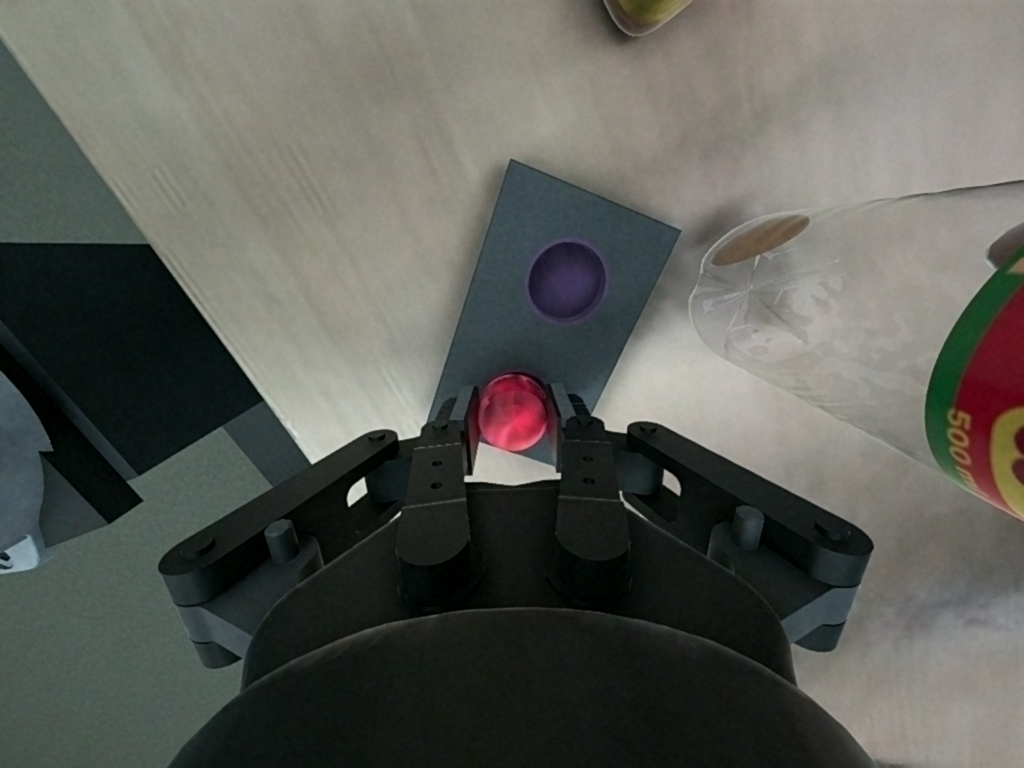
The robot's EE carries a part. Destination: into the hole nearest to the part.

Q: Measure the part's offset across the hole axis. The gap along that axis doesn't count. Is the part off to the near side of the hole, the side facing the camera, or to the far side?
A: near
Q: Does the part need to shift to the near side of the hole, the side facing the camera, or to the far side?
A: far
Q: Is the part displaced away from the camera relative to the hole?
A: No
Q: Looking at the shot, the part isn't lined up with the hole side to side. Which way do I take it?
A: Right
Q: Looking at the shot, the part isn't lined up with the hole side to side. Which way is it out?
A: Left
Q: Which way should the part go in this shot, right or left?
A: It should go right.
